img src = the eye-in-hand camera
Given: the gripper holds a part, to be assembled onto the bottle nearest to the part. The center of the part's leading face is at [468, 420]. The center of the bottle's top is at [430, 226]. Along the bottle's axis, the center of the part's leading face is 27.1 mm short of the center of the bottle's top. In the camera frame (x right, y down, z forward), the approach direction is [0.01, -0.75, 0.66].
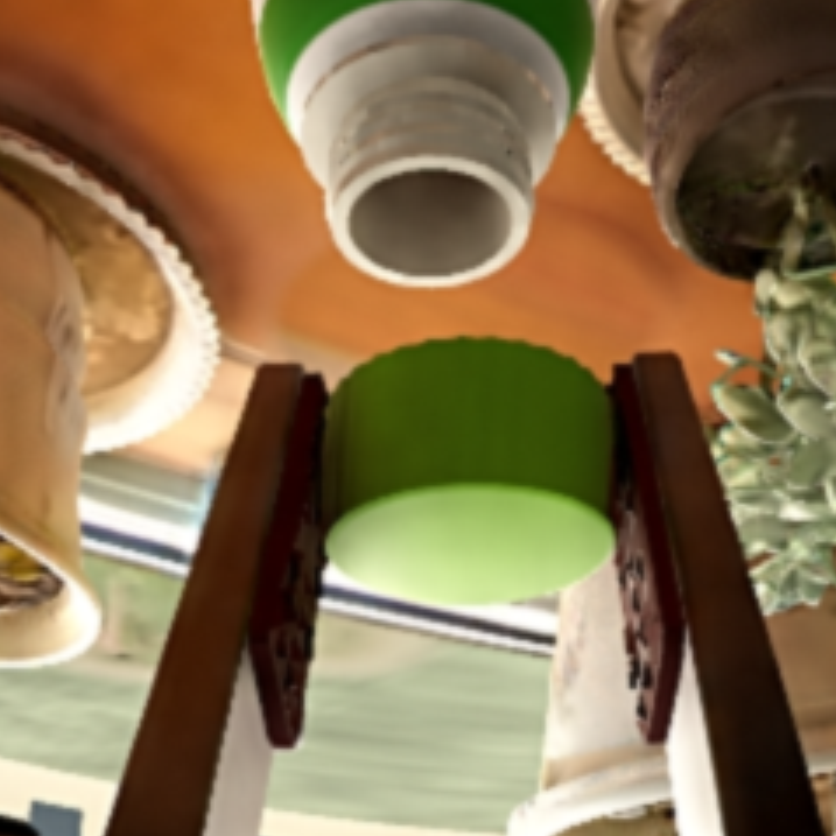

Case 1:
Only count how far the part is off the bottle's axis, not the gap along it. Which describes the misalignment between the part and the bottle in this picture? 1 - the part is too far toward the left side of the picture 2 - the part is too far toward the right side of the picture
2
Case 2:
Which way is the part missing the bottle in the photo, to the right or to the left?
It's missing it to the right.
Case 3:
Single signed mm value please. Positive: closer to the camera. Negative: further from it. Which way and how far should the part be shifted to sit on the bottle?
1.6
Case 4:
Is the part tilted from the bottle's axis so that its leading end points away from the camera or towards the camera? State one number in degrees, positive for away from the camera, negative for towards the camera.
1.0
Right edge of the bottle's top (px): [530, 223]
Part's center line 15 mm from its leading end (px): [470, 542]
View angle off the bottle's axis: 48.9°
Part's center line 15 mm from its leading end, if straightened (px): [471, 544]
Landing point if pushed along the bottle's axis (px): [461, 233]
